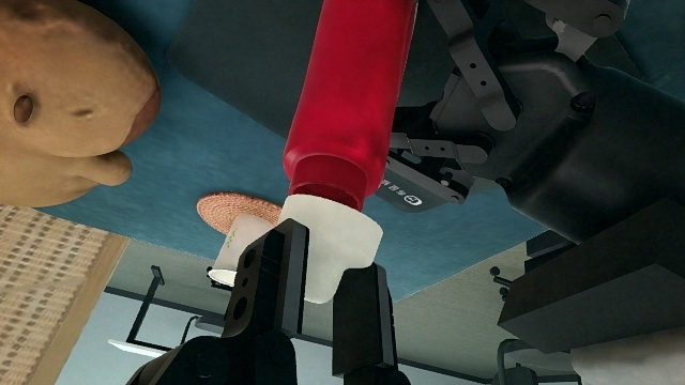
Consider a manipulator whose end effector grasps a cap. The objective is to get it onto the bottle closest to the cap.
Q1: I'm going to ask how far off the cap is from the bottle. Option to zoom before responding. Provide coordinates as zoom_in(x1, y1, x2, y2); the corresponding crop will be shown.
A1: zoom_in(230, 140, 410, 320)
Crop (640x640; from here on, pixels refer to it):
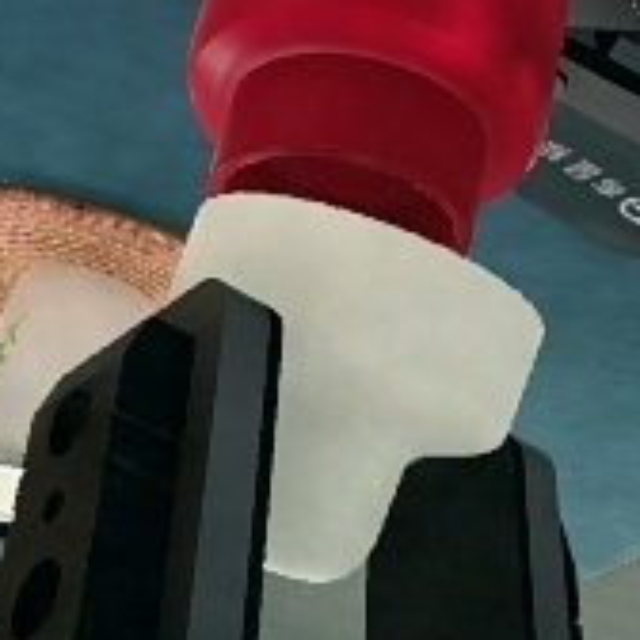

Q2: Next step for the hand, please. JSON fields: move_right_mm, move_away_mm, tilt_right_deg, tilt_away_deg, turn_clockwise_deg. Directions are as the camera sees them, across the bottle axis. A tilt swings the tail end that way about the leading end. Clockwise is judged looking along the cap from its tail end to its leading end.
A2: {"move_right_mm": -4.6, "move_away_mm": 1.8, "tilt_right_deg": 8, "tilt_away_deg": -11, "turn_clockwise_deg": 0}
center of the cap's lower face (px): (371, 273)
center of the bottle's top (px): (338, 222)
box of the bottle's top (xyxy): [205, 145, 473, 285]
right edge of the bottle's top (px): (473, 251)
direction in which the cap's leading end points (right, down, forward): [0.33, -0.89, 0.32]
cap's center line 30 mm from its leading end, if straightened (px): (312, 548)
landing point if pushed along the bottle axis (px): (381, 223)
